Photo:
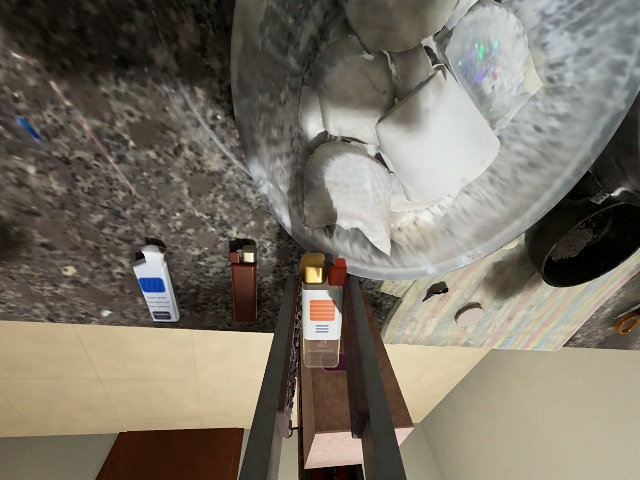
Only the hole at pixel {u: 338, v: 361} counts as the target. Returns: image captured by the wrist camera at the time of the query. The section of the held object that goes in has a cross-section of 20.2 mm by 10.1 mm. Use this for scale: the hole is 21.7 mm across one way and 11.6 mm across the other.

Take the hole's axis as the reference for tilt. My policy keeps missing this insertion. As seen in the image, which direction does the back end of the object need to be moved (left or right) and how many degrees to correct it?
Right, 8.4 degrees
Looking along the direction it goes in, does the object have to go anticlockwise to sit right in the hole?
Yes
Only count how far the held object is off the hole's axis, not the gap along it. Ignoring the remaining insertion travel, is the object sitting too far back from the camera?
No.
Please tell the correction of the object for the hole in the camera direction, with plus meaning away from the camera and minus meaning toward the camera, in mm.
+13.9 mm
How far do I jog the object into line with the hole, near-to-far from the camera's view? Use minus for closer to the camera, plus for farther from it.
+13.9 mm
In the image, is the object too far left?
Yes
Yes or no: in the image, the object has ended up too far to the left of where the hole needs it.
Yes
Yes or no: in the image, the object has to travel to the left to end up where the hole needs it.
No
